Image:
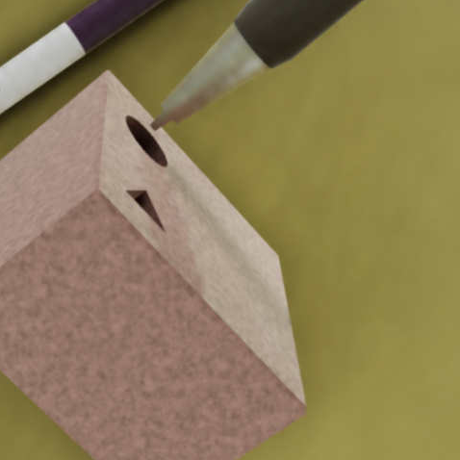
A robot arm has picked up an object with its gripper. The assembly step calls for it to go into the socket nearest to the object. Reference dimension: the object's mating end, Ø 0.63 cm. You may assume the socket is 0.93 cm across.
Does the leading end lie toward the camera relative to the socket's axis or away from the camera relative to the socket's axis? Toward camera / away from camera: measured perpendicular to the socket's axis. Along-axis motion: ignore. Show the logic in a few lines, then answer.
Leading end at [152, 127], socket at [146, 141]
Gap along the axis ≈ 1.6 mm
Pushed straight in, it lands at [144, 134]
Its miss has a component of 2.6 px away from the camera
Scale that way ≈ 1.68 px/mm
Offset = 2.6 / 1.68 = 1.5 mm
=> Away

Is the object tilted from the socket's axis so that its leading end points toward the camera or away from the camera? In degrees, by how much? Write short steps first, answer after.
If it were straight, the object would be seen about 76° from end-on
It's seen about 77° from end-on
Its rear end leans 77 - 76 = 1° away from the camera, so its leading end points toward the camera
=> Toward, 1 deg
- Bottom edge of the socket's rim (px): [166, 166]
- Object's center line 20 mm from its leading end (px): [260, 37]
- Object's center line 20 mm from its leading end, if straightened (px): [261, 39]
